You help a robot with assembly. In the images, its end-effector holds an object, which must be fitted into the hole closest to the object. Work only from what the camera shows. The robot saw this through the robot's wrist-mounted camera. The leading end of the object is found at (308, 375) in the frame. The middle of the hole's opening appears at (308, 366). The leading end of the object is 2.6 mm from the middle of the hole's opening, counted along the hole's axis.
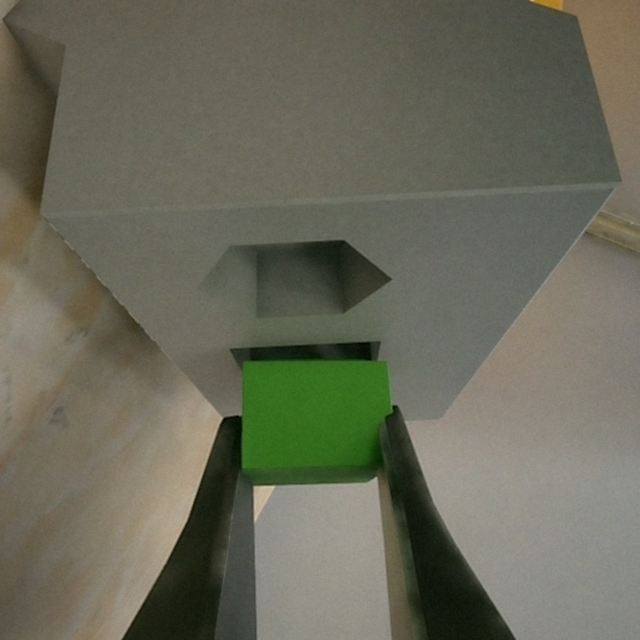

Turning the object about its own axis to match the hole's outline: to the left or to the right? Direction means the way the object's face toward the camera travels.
Left
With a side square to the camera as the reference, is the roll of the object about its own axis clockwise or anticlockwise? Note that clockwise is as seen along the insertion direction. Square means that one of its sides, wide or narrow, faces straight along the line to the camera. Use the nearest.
Clockwise
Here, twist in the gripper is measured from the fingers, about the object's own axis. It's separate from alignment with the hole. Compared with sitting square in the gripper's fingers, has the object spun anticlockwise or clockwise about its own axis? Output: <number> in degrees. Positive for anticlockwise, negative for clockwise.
-9
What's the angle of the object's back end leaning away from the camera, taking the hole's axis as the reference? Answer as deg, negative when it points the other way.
-1
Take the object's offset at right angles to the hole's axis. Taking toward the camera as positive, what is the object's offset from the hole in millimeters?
1.6 mm
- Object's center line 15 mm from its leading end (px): (311, 437)
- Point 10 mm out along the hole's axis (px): (310, 407)
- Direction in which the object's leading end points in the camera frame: [-0.04, -0.93, 0.38]
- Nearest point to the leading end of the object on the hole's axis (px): (309, 377)
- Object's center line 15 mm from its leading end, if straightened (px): (310, 437)
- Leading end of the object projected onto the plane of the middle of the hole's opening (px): (308, 364)
